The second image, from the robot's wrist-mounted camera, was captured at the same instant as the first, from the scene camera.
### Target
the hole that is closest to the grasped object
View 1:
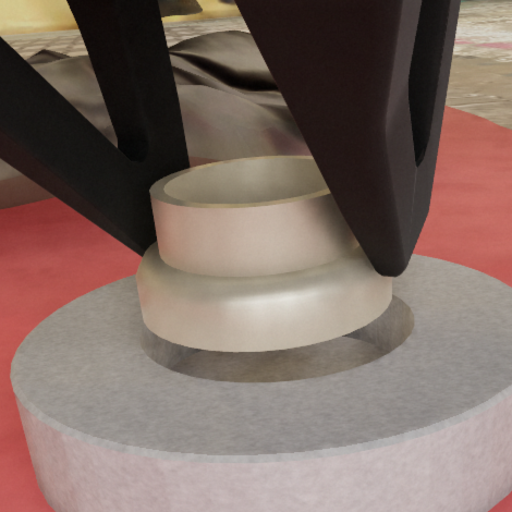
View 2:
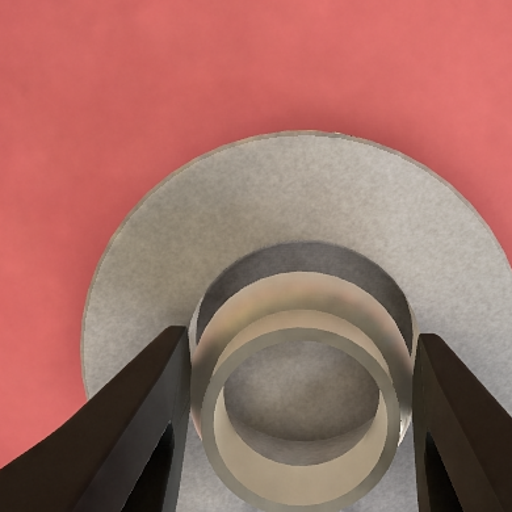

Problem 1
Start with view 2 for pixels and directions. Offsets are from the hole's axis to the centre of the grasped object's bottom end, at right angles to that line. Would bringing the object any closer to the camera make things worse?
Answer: No
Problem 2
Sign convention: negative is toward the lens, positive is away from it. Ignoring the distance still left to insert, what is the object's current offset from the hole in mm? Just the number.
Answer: 2
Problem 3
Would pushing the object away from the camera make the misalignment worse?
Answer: Yes
